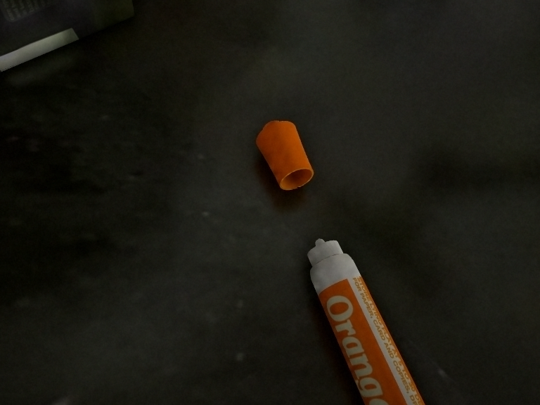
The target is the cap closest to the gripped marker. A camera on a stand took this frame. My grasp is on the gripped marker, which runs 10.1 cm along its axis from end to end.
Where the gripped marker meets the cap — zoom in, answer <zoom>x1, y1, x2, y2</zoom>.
<zoom>170, 120, 430, 380</zoom>
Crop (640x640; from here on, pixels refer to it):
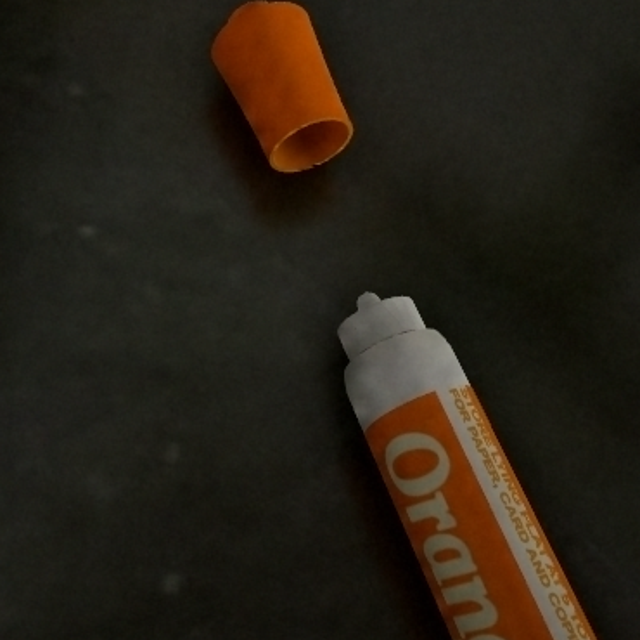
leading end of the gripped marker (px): (364, 293)
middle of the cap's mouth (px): (311, 145)
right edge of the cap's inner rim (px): (348, 127)
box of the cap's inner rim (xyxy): [273, 120, 349, 169]
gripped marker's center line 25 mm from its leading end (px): (434, 446)
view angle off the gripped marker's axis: 70 degrees
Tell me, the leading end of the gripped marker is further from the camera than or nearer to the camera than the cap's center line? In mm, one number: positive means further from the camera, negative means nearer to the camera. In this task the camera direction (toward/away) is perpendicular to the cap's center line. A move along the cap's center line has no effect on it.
0.1
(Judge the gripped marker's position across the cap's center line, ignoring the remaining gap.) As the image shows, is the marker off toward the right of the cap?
No
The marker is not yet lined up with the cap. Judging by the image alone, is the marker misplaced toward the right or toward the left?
Toward the left
